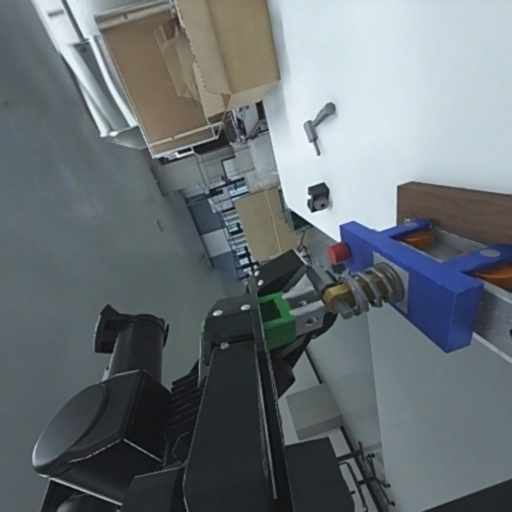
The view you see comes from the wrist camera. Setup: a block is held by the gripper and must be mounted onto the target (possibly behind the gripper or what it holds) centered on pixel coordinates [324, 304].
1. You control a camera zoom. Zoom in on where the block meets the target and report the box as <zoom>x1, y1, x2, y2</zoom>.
<zoom>260, 260, 360, 360</zoom>
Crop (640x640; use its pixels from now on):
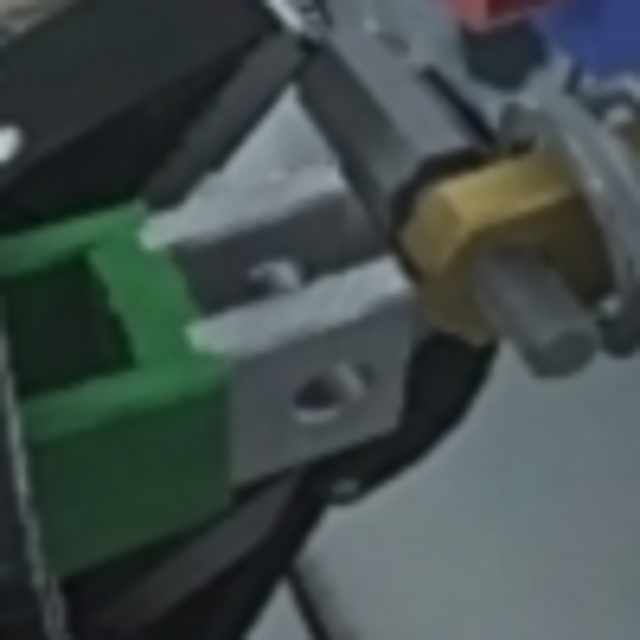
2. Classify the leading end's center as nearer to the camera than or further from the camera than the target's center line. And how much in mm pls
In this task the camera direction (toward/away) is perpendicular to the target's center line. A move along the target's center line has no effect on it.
Unclear from this view: somewhere between 9.0 mm nearer and 4.0 mm further. I'd look again from closer, or from another side.
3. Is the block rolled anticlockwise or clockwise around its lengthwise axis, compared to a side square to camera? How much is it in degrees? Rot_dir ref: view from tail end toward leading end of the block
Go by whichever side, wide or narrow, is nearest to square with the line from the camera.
anticlockwise, 31 degrees
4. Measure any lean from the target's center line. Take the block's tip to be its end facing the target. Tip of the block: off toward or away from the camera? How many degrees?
Away, 7°
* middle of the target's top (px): (413, 282)
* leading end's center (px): (365, 292)
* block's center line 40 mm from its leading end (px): (22, 410)
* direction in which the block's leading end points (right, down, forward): [0.95, -0.28, 0.14]
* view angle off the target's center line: 76 degrees
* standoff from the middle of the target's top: 4.9 mm
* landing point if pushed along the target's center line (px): (407, 278)
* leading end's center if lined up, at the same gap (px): (370, 297)
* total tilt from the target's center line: 7 degrees
